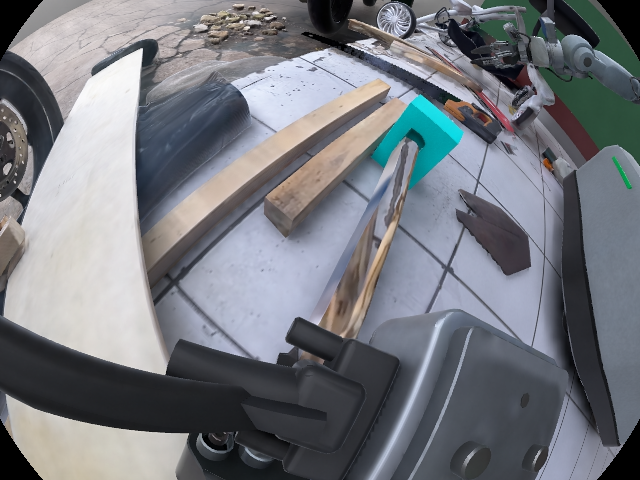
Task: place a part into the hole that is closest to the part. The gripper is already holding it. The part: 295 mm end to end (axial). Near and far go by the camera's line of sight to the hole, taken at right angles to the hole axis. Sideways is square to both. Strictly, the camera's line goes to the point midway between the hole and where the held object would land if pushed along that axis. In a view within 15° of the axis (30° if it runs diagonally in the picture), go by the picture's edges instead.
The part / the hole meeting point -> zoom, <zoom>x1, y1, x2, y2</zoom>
<zoom>320, 70, 500, 250</zoom>
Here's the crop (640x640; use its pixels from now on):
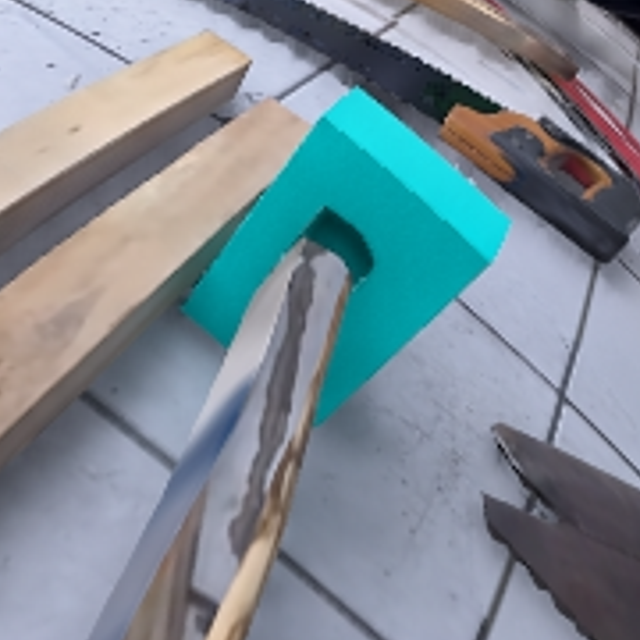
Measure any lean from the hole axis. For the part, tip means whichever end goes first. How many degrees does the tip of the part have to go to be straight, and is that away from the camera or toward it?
7°, away from the camera
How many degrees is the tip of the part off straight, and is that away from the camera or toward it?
7°, toward the camera
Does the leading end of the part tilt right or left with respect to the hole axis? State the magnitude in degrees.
Left, 14°
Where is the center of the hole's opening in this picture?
(323, 265)
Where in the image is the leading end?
(305, 284)
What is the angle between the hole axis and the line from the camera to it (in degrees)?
33°
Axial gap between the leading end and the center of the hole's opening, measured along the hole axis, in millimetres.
15 mm
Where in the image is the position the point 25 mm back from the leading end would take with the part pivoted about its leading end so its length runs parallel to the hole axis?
(274, 321)
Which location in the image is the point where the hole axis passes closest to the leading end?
(307, 285)
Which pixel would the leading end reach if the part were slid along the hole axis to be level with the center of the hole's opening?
(322, 264)
